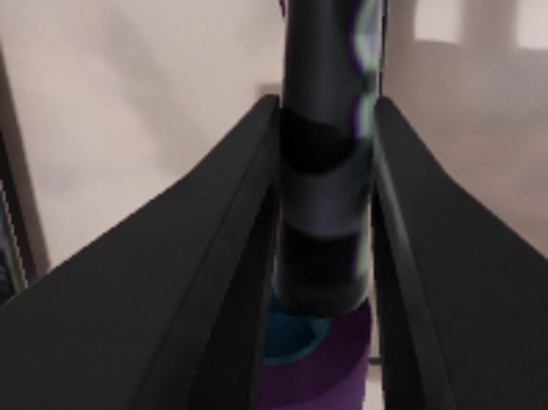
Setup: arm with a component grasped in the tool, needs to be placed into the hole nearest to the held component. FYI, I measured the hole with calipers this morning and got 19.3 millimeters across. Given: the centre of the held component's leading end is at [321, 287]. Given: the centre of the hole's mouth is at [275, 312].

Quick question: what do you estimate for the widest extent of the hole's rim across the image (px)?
100
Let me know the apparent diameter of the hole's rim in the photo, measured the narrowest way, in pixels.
85
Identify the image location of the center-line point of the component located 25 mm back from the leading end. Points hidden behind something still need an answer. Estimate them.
[326, 174]
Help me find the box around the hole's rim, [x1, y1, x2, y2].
[226, 272, 324, 357]
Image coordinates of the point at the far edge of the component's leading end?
[321, 254]
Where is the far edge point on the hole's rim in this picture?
[278, 271]
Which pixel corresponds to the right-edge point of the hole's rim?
[325, 312]
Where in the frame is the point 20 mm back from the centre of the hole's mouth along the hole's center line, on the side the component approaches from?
[276, 237]
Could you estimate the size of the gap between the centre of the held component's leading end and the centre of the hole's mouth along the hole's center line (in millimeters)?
8.3
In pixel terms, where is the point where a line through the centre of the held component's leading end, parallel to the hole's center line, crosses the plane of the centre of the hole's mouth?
[319, 316]
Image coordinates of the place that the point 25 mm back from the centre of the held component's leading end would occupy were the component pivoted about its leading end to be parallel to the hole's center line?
[327, 185]
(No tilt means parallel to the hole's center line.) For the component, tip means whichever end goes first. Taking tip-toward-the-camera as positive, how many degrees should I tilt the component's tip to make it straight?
-7.4 degrees
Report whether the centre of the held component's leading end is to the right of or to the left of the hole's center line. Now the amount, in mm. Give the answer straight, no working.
8.7 mm right
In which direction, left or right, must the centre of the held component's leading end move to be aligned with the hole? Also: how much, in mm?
8.7 mm left
